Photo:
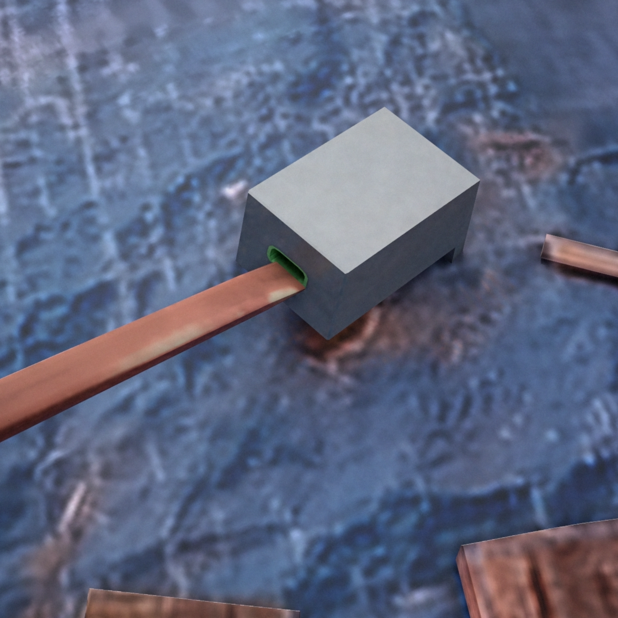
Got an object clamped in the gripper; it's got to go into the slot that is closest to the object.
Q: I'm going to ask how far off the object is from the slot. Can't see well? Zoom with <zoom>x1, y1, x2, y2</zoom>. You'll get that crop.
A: <zoom>120, 180, 340, 400</zoom>
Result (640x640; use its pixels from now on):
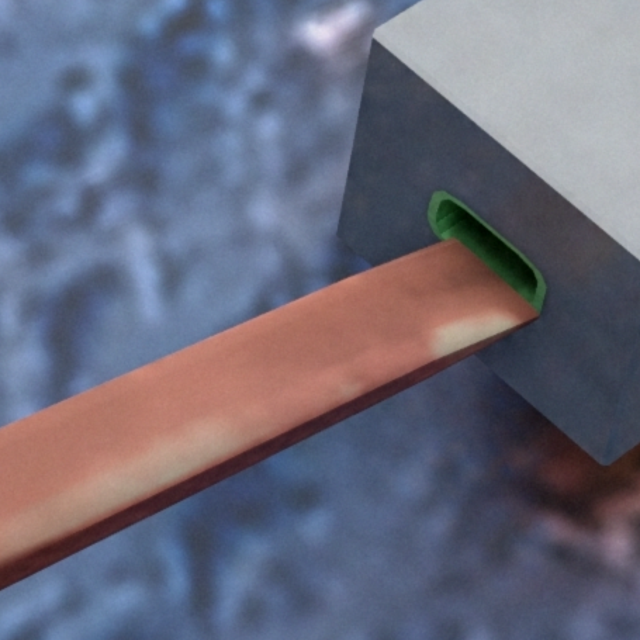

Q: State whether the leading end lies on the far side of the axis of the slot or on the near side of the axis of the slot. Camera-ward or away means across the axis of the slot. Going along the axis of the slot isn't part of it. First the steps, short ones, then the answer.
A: Leading end at [495, 277], slot at [485, 252]
Gap along the axis ≈ 2.4 mm
Pushed straight in, it lands at [515, 264]
Its miss has a component of 17.7 px to the near side
Scale that way ≈ 6.55 px/mm
Offset = 17.7 / 6.55 = 2.7 mm
So: near side

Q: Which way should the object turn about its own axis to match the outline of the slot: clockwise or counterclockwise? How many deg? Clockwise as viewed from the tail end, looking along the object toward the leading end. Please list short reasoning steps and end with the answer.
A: Across its leading end, its midline runs from [452, 238] to [539, 317]
Matched to the slot, that would run from [452, 240] to [539, 315]
So it's rolled about 2° clockwise
So: 2° counterclockwise

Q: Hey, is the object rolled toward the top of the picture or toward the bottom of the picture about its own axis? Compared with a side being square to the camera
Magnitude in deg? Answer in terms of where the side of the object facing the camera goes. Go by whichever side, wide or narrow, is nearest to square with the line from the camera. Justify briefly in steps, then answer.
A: Across its leading end, its midline runs from [452, 238] to [539, 317]
Square to the camera, that would run from [469, 220] to [521, 334]
So it's rolled about 31° toward the top of the picture
So: 31° up

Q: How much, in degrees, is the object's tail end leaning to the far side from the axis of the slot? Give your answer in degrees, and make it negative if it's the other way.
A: -13

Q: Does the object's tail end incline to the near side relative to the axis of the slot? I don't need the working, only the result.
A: yes

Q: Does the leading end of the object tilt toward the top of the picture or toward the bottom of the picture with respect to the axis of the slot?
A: down

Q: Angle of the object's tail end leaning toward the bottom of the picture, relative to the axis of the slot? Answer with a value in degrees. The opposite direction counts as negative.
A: -7
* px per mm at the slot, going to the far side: 6.5
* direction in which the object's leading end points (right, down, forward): [0.63, -0.31, 0.71]
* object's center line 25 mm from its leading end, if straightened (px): [277, 425]
